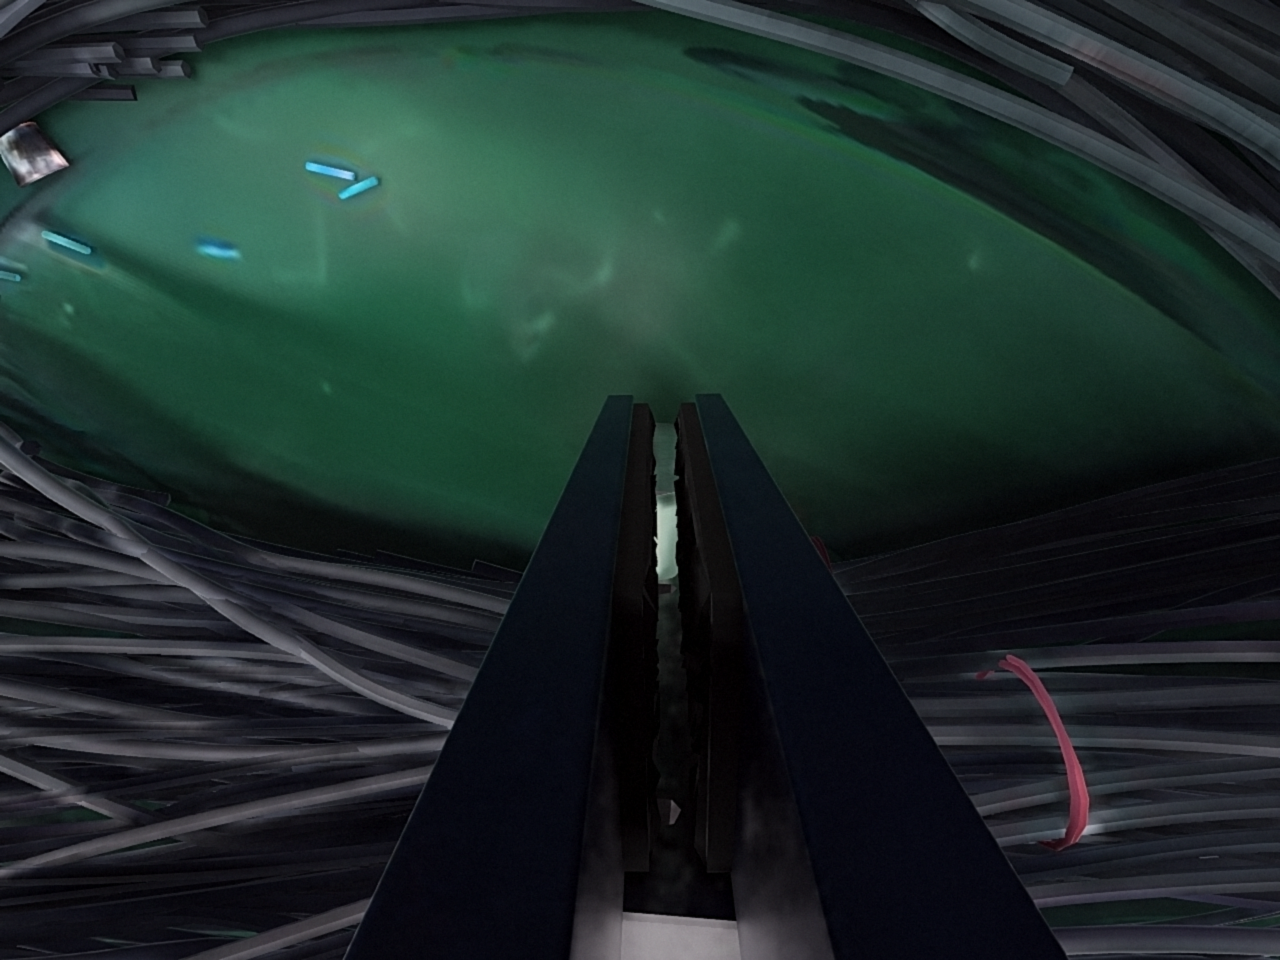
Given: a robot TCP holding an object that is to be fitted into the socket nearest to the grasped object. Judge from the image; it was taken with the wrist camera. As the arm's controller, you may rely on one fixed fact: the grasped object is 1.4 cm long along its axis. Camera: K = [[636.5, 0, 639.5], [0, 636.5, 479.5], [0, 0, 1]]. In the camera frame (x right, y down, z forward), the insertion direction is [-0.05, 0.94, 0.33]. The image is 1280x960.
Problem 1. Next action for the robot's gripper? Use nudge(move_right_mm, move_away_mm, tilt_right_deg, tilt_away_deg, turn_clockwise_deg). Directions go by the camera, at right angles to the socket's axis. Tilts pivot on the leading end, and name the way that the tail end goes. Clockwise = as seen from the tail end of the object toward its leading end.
nudge(-0.6, -2.0, 3, 0, 0)
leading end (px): (664, 581)
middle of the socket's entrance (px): (659, 588)
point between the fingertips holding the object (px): (664, 486)
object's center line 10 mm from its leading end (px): (665, 520)
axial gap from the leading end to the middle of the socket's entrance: 0.1 mm
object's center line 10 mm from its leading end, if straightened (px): (668, 520)
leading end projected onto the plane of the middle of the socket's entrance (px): (664, 582)
